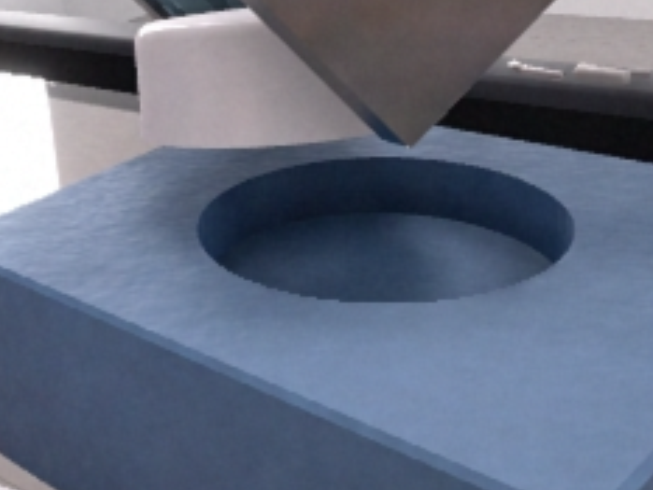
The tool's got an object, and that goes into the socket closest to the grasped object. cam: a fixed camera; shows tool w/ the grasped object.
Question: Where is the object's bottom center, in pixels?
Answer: x=287, y=121
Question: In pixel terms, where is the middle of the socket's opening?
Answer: x=376, y=219
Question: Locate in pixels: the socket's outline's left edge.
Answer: x=197, y=222
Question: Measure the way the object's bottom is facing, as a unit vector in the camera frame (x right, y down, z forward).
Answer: [0.12, 0.97, 0.20]
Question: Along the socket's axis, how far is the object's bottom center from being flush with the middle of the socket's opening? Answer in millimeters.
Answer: 7.9 mm
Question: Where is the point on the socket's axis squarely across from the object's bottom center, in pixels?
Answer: x=376, y=143
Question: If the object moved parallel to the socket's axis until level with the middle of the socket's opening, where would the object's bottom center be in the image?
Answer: x=289, y=191
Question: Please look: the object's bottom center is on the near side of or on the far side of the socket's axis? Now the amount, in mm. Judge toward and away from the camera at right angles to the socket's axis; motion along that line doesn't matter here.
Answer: far side, 7.8 mm
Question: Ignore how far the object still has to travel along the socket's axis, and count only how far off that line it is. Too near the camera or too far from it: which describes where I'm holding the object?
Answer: Too far from it.
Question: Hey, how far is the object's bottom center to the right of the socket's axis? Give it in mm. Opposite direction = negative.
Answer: -8.5
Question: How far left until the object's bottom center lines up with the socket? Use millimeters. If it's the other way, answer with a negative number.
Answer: -8.5
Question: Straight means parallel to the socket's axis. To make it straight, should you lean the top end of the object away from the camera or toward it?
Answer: toward
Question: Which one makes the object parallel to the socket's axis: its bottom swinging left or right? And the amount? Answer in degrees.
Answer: left, 2 deg
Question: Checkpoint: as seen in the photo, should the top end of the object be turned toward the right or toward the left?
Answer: right
